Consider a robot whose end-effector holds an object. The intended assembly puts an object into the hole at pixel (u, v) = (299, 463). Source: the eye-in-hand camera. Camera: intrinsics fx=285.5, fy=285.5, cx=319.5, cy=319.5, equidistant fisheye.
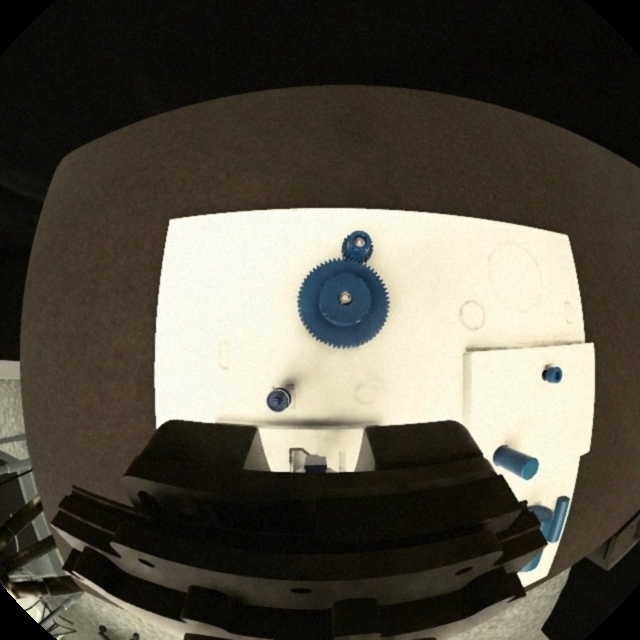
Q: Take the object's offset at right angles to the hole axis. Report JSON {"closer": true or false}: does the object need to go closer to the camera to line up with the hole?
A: {"closer": false}

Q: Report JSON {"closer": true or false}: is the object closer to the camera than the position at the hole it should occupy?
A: {"closer": true}

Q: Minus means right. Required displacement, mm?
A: 10.7 mm

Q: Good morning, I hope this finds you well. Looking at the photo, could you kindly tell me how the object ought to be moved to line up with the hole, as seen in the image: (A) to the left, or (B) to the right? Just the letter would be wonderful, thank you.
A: A
